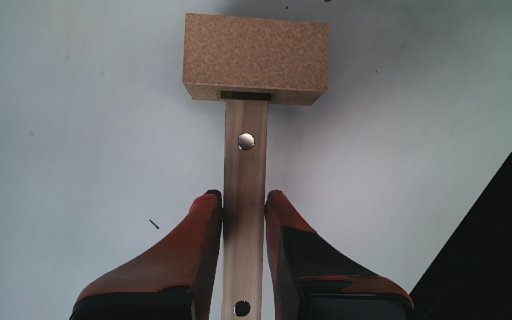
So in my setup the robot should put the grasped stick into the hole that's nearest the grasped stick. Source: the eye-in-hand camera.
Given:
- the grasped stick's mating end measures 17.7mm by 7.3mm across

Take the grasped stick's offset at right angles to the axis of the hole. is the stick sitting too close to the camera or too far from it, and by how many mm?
too far from the camera, 3 mm
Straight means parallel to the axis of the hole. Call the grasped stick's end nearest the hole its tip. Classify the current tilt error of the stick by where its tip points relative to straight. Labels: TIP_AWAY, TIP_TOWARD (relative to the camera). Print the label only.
TIP_TOWARD
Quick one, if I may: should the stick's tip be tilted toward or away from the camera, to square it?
Away
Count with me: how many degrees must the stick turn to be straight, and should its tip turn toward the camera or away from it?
7 degrees, away from the camera.
